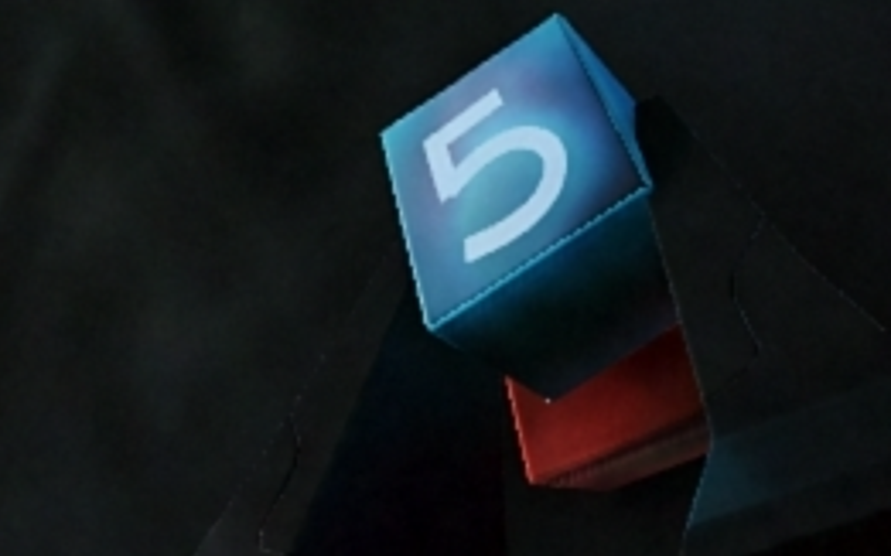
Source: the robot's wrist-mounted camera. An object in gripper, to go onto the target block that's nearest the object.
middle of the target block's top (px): (593, 330)
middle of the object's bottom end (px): (603, 248)
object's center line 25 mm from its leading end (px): (517, 172)
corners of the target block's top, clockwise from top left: (479, 266), (652, 190), (732, 407), (527, 487)
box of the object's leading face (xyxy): [489, 115, 743, 406]
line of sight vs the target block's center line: 23°
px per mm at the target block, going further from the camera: 6.7
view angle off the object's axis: 33°
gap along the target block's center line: 5 mm
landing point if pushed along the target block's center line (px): (616, 257)
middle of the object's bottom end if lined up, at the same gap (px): (579, 323)
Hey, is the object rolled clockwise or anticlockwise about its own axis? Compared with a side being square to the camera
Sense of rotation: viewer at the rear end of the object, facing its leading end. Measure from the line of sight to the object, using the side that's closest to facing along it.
clockwise
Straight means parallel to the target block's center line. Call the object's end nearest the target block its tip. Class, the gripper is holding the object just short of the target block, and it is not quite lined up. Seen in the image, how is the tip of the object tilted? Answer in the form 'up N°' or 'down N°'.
down 5°
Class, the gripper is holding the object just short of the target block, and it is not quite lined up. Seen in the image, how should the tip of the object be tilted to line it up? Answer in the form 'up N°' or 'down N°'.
up 5°
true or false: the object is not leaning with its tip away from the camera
true
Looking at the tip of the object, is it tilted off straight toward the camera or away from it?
Toward
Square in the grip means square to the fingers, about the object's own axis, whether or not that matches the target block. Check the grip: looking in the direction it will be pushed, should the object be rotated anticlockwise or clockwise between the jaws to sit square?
It should be rotated clockwise between the jaws.
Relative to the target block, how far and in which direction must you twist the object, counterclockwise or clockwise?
Twist it 9° clockwise.
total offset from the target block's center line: 10 mm
